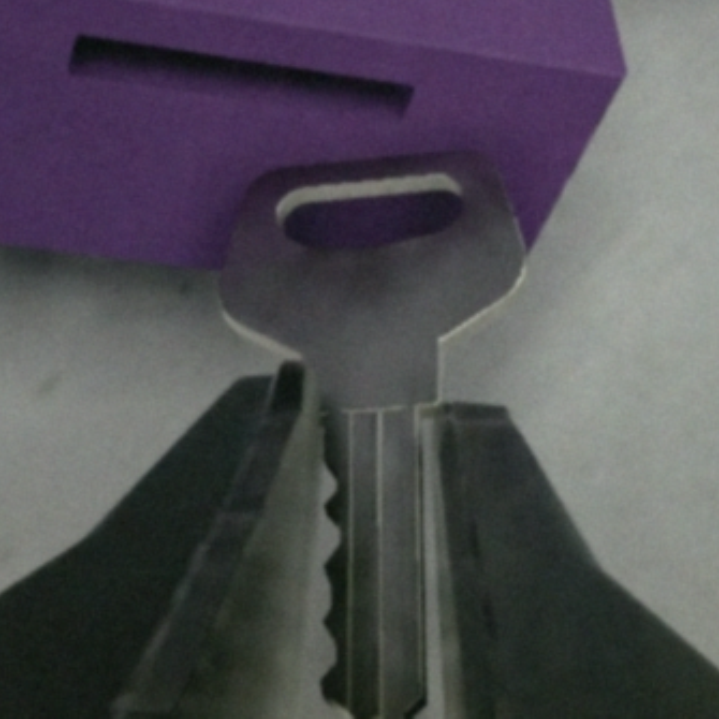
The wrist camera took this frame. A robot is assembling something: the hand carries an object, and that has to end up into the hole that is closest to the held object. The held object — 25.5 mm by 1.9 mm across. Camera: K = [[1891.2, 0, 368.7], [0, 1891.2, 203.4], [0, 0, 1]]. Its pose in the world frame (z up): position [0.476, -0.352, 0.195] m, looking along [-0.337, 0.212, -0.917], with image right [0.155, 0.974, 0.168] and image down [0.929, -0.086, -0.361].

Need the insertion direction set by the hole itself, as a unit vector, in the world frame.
[-0.93, 0.13, -0.34]

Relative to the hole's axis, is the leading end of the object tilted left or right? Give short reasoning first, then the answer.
Leading end at (372, 164)
30 mm back along its center line: (372, 469)
If it were straight, that would be at (401, 460)
The difference has a component of 29.8 px left
At about 13.28 px/mm, that's 29.8 / 13.28 = 2.2 mm
Its tail end leans asin(2.2 / 30) = 4° that way, so its leading end points right
=> Right

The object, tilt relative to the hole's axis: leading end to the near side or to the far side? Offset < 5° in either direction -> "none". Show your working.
If it were straight, the object would be seen about 48° from end-on
It's seen about 50° from end-on
Its tail end leans 50 - 48 = 2° to the far side, so its leading end points to the near side
=> none

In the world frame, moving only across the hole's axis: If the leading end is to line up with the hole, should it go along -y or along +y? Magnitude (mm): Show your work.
Move right ≈ -10.1 mm, along [0.08, 0.98, 0.17]
Move to the far side ≈ -10.2 mm, along [0.35, 0.13, -0.93]
y: -10.1 × 0.98 + -10.2 × 0.13 = -11.2 mm
=> 11.2 mm -y

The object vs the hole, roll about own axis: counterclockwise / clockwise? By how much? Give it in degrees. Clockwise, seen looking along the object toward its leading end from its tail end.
25° counterclockwise

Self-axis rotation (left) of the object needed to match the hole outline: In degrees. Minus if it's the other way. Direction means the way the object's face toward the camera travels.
-25

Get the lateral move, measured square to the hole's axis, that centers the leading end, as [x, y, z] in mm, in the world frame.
[-4.4, -11.3, 7.8]

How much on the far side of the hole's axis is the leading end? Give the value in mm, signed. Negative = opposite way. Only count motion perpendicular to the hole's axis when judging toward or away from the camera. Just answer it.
10.2

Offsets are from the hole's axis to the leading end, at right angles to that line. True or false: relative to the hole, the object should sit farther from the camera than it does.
False

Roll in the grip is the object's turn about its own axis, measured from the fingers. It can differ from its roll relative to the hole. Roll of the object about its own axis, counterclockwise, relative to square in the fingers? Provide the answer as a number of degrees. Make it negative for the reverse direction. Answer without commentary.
7

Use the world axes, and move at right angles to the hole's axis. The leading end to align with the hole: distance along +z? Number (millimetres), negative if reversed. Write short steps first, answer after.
Move right ≈ -10.1 mm, along [0.08, 0.98, 0.17]
Move to the far side ≈ -10.2 mm, along [0.35, 0.13, -0.93]
z: -10.1 × 0.17 + -10.2 × -0.93 = 7.8 mm
=> 7.8

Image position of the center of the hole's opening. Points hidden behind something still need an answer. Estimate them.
(244, 80)

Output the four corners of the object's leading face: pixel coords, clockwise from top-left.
(252, 168), (490, 144), (492, 159), (256, 182)

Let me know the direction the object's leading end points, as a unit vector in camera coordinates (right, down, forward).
[0.00, -0.78, 0.62]

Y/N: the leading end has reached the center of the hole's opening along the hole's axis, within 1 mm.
Yes

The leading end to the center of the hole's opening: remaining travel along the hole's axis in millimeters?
1.0 mm

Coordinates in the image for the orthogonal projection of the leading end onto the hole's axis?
(244, 88)

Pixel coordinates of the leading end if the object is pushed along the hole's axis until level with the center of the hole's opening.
(371, 155)
